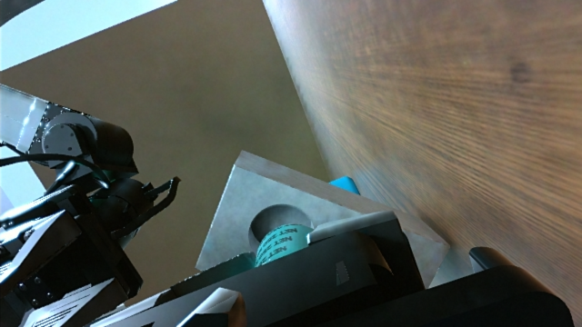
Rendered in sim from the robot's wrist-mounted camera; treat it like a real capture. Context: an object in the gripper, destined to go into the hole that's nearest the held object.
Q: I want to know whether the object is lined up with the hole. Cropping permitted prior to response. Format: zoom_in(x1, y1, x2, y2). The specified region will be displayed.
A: zoom_in(200, 160, 360, 320)
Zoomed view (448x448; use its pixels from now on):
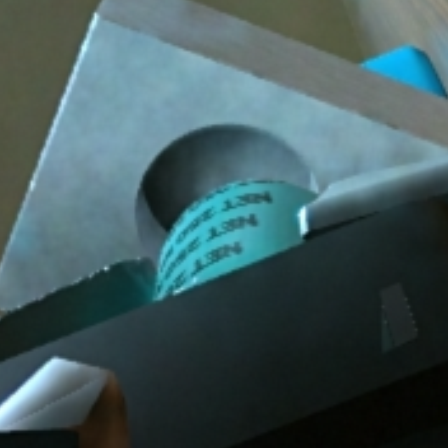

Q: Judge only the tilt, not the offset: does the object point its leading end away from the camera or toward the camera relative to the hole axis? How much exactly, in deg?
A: away, 0.7°

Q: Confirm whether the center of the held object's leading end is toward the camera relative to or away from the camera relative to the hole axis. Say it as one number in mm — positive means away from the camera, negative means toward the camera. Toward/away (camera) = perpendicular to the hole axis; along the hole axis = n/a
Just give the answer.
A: 1

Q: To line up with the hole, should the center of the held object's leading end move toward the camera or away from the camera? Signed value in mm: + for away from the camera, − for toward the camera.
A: -1

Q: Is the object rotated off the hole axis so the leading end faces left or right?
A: right

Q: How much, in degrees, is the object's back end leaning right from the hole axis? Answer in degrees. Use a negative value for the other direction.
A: -3.5
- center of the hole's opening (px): (228, 211)
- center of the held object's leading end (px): (263, 272)
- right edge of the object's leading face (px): (366, 266)
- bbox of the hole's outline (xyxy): [135, 124, 319, 296]
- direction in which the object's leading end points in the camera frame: [0.02, -0.21, 0.98]
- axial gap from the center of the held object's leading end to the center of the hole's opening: 22 mm
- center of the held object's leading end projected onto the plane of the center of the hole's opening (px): (257, 214)
